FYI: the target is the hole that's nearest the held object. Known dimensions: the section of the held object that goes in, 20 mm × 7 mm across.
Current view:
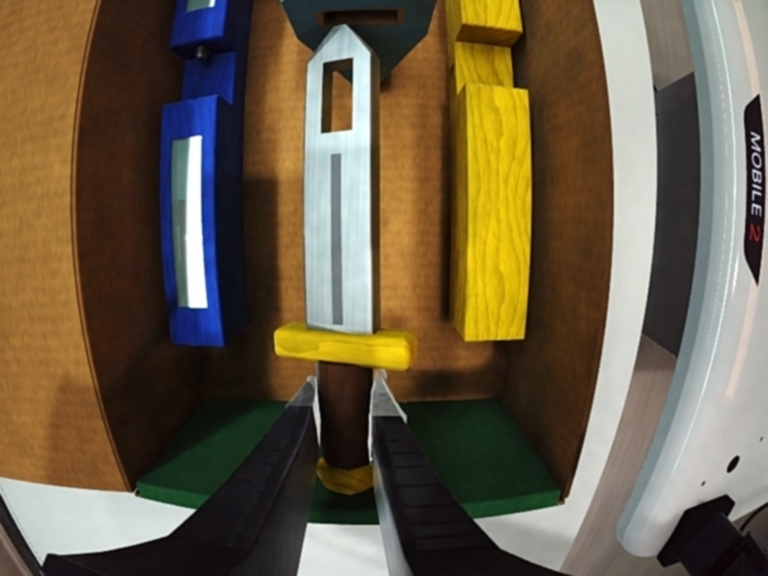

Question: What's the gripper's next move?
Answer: Roll the held object 17° clockwise, as seen from its rear end. Move the held object 4.6 mm to the right and 5.3 mm toward the viewer. Then push it straight in.
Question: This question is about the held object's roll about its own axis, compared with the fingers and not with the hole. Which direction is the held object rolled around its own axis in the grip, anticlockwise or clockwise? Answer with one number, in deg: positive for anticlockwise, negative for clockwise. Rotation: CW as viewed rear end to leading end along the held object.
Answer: 17
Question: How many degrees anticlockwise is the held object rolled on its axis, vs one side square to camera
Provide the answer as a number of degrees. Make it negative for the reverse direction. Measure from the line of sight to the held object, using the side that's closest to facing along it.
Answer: 22
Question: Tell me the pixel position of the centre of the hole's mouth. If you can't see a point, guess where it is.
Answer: (360, 17)
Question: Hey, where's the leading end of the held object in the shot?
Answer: (343, 28)
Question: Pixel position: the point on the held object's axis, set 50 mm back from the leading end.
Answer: (341, 192)
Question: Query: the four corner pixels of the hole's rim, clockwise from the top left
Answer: (320, 12), (399, 9), (397, 23), (324, 25)
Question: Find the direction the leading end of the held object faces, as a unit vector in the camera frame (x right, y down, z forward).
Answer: [0.00, -0.99, -0.14]
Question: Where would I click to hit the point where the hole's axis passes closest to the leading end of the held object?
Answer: (360, 20)
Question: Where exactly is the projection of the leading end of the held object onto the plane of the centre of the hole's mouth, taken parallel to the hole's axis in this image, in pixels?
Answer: (343, 26)
